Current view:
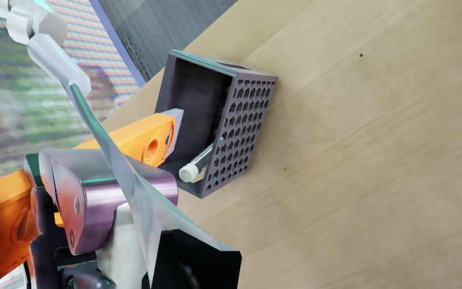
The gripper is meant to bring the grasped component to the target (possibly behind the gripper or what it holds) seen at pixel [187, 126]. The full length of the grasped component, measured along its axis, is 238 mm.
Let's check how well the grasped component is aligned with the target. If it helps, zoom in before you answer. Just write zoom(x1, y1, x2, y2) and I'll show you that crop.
zoom(80, 20, 320, 260)
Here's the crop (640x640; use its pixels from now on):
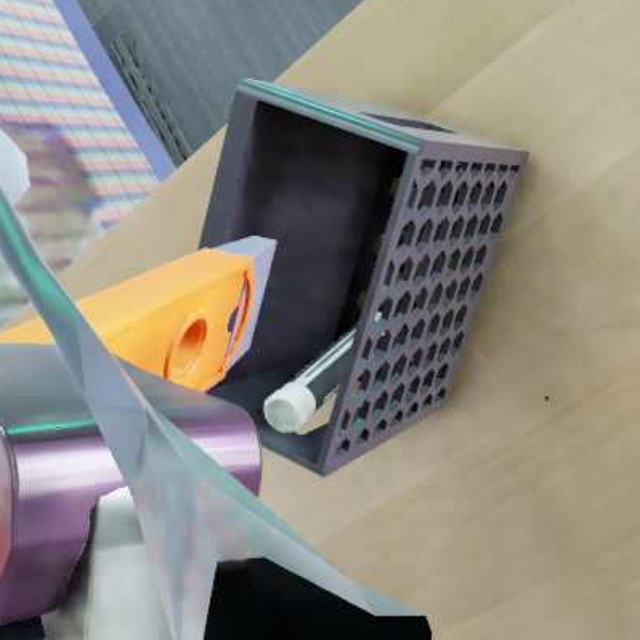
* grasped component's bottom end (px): x=251, y=292
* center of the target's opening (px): x=287, y=285
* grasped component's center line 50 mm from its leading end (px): x=188, y=330
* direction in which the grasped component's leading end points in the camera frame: [0.24, -0.27, 0.93]
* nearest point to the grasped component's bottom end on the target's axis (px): x=245, y=293
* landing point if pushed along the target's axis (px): x=294, y=284
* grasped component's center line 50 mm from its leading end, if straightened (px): x=161, y=309
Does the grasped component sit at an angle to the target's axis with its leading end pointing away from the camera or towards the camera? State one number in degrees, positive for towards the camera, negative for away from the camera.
-8
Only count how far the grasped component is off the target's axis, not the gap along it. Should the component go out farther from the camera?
Yes
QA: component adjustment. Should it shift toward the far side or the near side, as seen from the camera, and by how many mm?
Far side, 2.8 mm
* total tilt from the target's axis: 12°
